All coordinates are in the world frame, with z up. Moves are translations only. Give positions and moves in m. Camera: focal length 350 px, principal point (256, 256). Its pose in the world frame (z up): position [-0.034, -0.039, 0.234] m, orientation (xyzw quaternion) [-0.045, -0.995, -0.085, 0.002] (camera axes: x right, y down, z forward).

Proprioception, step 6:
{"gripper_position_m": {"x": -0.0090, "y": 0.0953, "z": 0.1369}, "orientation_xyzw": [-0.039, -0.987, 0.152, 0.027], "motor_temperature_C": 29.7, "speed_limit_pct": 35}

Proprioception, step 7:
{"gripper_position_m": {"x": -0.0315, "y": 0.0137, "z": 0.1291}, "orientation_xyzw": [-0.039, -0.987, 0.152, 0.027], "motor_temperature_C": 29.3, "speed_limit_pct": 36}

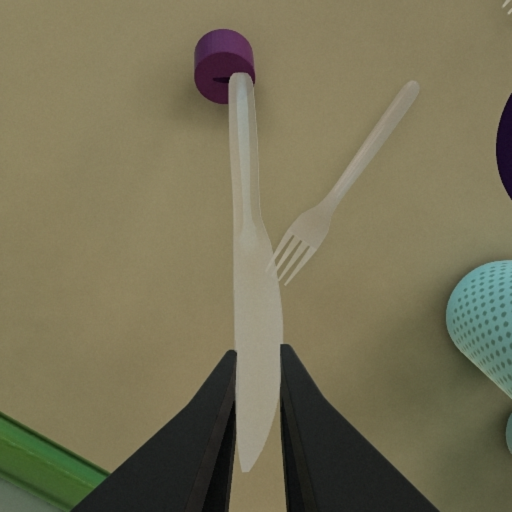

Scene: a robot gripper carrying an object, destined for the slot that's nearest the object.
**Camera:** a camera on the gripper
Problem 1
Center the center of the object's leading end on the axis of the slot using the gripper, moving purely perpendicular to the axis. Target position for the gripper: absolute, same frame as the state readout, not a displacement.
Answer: {"x": -0.0234, "y": 0.0168, "z": 0.1242}
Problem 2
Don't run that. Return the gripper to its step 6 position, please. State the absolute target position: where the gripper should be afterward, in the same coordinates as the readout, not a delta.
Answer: {"x": -0.0090, "y": 0.0953, "z": 0.1369}
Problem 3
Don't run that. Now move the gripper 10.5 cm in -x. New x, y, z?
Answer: {"x": -0.1365, "y": 0.0137, "z": 0.1291}
